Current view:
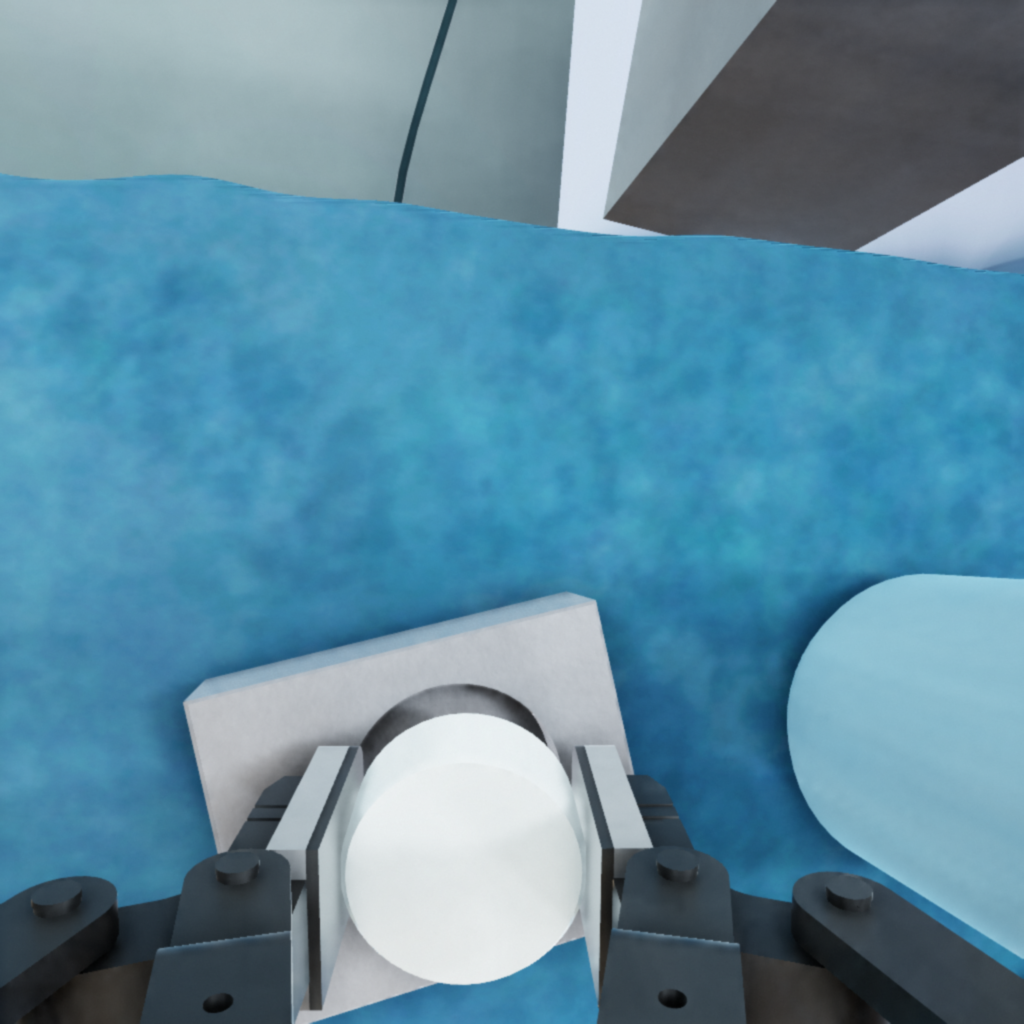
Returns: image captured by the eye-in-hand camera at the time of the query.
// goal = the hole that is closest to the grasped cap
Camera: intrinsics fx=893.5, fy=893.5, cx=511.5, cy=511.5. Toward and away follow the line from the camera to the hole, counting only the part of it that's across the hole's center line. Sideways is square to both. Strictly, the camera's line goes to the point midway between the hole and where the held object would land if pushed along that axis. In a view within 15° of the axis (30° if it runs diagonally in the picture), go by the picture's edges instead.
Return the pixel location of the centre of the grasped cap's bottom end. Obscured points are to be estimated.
(465, 819)
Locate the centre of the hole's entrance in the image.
(457, 793)
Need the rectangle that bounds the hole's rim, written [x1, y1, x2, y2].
[347, 683, 562, 903]
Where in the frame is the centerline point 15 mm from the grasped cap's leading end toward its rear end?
(464, 868)
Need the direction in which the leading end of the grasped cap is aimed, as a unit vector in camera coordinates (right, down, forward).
[-0.04, -0.13, 0.99]
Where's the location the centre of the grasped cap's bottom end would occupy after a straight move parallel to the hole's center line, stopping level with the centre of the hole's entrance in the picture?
(457, 796)
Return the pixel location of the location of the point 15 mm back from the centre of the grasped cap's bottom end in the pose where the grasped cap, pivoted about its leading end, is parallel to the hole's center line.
(478, 852)
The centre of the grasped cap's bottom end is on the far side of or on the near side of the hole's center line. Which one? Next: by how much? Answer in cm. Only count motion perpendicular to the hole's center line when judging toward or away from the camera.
Far side, 0.05 cm
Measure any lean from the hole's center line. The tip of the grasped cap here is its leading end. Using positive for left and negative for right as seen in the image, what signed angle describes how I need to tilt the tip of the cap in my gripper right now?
10°
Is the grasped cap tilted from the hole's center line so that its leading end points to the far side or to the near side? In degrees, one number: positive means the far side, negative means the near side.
-6
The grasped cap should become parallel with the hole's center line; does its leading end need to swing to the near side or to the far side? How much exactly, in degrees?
Far side, 6 degrees
